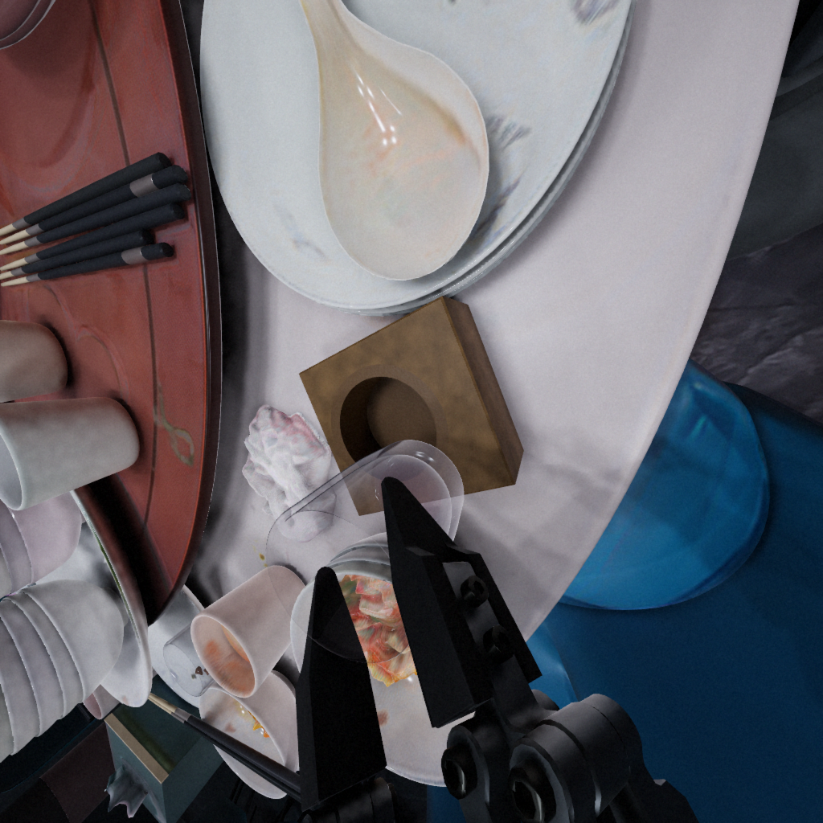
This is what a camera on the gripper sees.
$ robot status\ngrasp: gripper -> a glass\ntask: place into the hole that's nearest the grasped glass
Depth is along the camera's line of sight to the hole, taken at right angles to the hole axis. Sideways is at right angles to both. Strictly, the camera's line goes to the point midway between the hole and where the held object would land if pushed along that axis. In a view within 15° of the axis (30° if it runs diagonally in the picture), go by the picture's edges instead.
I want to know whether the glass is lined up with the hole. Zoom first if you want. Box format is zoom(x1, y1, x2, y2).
zoom(180, 270, 580, 670)
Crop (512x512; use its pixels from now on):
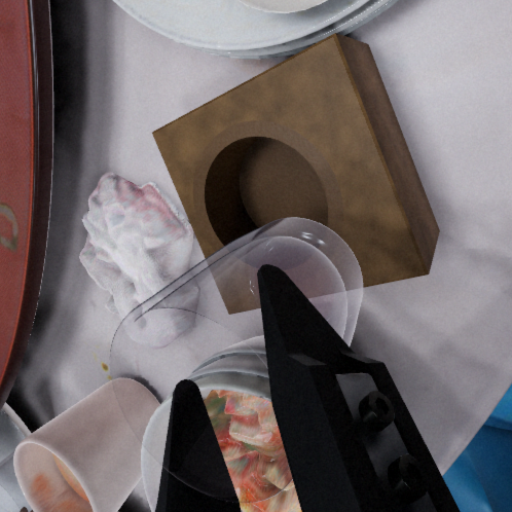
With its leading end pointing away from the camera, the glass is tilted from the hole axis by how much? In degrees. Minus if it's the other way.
1
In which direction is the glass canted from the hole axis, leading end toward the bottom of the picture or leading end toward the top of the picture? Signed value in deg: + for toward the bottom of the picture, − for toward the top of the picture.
-1
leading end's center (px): (302, 275)
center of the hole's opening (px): (262, 206)
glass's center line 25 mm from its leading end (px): (275, 309)
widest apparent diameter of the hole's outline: 140 px
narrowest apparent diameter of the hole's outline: 117 px
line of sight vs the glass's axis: 35°
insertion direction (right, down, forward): [0.40, -0.22, 0.89]
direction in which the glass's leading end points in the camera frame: [0.38, -0.23, 0.89]
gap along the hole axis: 1.9 mm
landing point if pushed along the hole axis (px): (304, 273)
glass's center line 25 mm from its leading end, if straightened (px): (273, 308)
